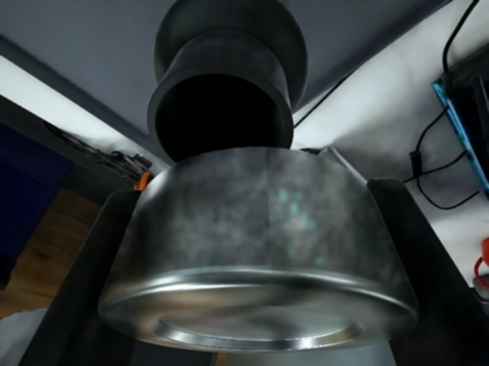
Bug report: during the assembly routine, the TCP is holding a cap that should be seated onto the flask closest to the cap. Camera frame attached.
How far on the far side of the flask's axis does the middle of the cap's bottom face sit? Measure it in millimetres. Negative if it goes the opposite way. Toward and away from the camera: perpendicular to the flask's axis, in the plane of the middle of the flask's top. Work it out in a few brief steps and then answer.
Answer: Leading end at (254, 231), flask at (221, 137)
Gap along the axis ≈ 34.4 mm
Pushed straight on, it lands at (254, 147)
Its miss has a component of 6.3 px further from the camera
Scale that way ≈ 2.31 px/mm
Offset = 6.3 / 2.31 = 2.7 mm
Answer: 2.7
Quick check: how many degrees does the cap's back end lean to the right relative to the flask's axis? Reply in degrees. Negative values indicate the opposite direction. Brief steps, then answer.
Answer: Leading end at (254, 231)
20 mm back along its center line: (255, 319)
If it were straight, that would be at (254, 318)
The difference has a component of 1.5 px to the right
At about 4.98 px/mm, that's 1.5 / 4.98 = 0.3 mm
Its back end leans asin(0.3 / 20) = 1° that way, so its leading end points to the left
Answer: 1
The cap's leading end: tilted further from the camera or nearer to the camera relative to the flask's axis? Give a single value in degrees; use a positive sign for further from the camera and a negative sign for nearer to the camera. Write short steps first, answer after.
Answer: Leading end at (254, 231)
20 mm back along its center line: (255, 319)
If it were straight, that would be at (254, 318)
The difference has a component of 0.7 px further from the camera
At about 1.46 px/mm, that's 0.7 / 1.46 = 0.5 mm
Its back end leans asin(0.5 / 20) = 1° that way, so its leading end points nearer to the camera
Answer: -1
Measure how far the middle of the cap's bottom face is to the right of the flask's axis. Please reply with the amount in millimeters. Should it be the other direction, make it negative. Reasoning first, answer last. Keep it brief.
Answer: Leading end at (254, 231), flask at (221, 137)
Gap along the axis ≈ 34.4 mm
Pushed straight on, it lands at (254, 147)
Its miss has a component of 34.6 px to the right
Scale that way ≈ 2.89 px/mm
Offset = 34.6 / 2.89 = 12.0 mm
Answer: 12.0
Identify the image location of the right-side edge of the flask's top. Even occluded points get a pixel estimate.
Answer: (292, 144)
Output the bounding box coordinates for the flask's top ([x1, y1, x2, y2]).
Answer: [147, 62, 293, 186]
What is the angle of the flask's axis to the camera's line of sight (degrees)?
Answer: 37
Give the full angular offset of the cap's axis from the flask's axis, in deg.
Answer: 2
